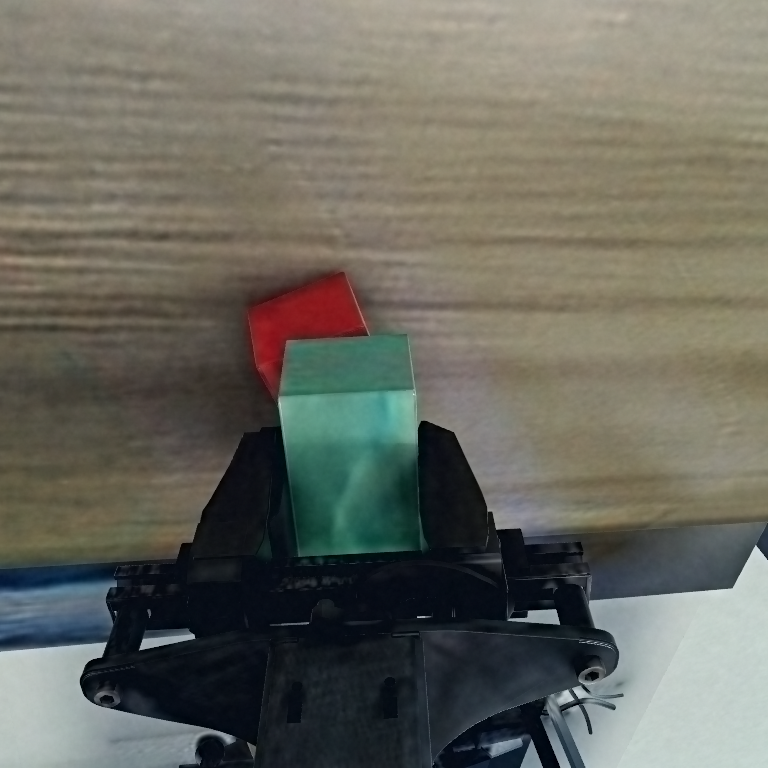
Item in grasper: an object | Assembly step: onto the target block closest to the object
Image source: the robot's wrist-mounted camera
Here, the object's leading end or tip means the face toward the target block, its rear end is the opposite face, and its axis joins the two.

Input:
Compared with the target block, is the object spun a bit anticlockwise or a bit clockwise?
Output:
clockwise
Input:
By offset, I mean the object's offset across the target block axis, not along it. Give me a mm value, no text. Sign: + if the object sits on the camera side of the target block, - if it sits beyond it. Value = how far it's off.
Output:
3
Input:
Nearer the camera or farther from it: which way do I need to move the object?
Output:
Farther from it.
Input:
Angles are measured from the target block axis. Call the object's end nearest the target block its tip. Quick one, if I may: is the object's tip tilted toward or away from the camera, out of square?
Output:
Away
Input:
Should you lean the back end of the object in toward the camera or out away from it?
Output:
away
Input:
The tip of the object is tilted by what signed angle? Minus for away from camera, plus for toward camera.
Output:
-9°
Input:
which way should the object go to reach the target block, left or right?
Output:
left
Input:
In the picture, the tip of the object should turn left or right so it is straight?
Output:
left
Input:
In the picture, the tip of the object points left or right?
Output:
right
